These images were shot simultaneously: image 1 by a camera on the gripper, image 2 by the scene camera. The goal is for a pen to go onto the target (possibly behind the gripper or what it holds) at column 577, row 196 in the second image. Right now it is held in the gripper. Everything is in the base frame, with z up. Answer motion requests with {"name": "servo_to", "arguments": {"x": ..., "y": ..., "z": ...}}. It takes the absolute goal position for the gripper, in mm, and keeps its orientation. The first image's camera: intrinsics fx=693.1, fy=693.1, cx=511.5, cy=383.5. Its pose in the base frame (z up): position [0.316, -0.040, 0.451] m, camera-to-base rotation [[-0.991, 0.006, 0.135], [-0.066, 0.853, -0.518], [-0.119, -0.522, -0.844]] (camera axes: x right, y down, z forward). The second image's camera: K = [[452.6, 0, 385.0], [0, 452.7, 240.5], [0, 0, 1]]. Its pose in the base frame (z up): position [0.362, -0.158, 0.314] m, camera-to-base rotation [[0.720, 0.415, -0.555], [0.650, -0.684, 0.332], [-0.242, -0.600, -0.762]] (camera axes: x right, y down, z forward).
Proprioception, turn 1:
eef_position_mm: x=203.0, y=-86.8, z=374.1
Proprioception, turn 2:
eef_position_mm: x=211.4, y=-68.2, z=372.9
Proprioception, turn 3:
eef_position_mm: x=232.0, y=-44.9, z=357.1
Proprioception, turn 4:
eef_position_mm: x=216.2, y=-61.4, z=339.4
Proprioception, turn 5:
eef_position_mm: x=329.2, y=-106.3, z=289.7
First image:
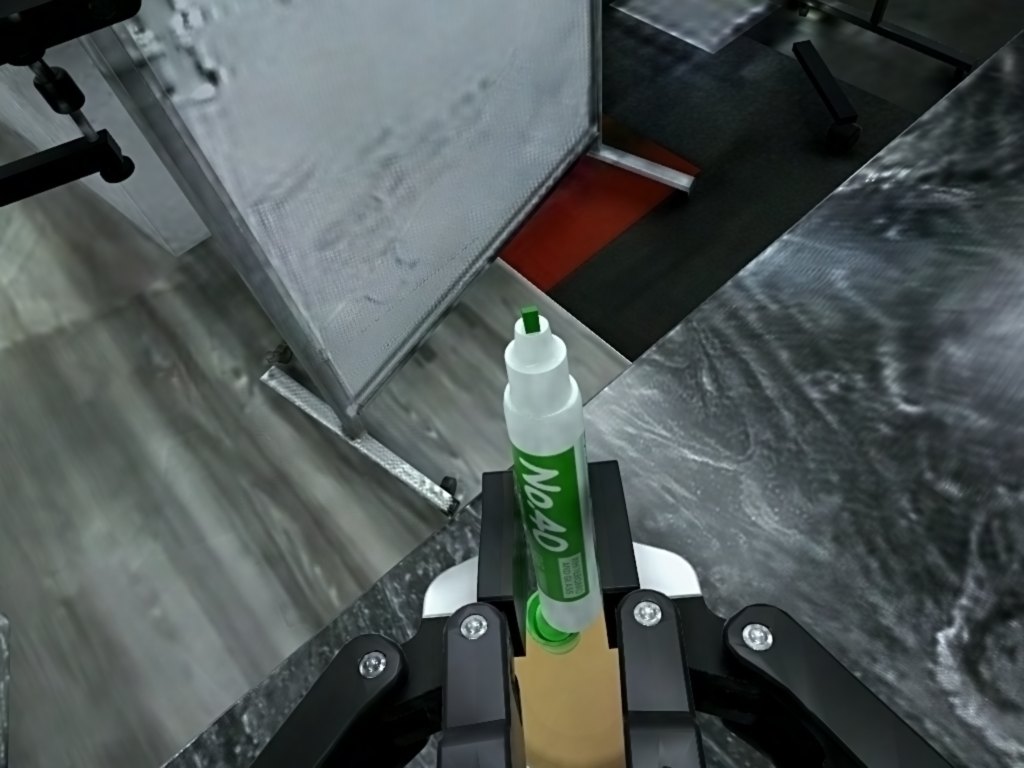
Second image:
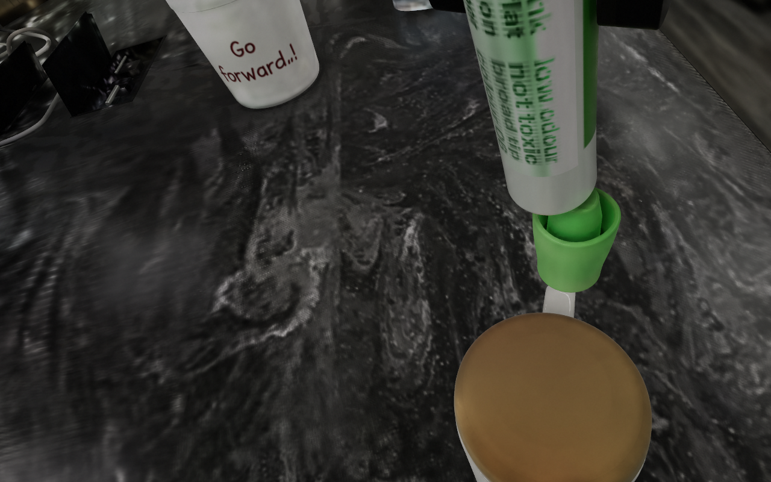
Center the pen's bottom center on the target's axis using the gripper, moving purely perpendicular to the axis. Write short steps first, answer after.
Now at x=329.2, y=-106.3, z=289.7
Move by x=5.8, y=1.2, z=0.0
x: 329.2 + 5.8 = 335.0
y: -106.3 + 1.2 = -105.1
z: 289.7 + 0.0 = 289.7
=> {"name": "servo_to", "arguments": {"x": 335.0, "y": -105.1, "z": 289.7}}
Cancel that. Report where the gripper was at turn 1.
x=203.0, y=-86.8, z=374.1
